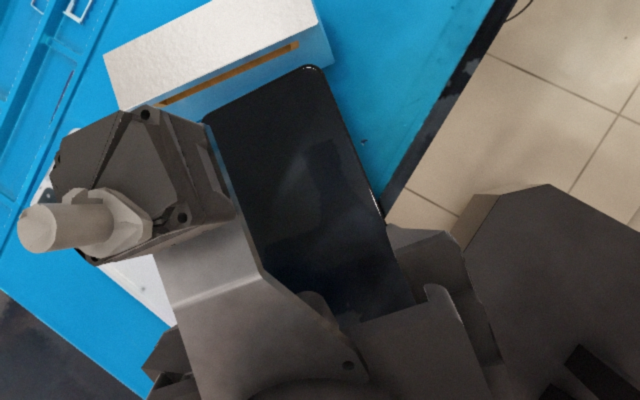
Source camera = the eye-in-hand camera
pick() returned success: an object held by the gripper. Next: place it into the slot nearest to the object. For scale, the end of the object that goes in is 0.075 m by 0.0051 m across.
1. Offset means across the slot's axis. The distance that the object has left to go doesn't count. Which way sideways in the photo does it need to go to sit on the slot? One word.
left
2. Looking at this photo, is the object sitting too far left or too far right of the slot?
It's sitting too far right.
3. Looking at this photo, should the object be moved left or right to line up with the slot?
It should be moved left.
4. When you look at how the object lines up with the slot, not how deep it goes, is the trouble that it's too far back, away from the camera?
Yes
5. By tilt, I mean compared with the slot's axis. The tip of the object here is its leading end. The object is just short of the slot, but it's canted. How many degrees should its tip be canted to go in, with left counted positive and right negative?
-5°
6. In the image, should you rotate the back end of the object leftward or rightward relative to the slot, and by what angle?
Leftward, 5°
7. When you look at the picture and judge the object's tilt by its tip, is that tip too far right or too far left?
The tip is too far left.
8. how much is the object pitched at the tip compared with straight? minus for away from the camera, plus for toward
+6°
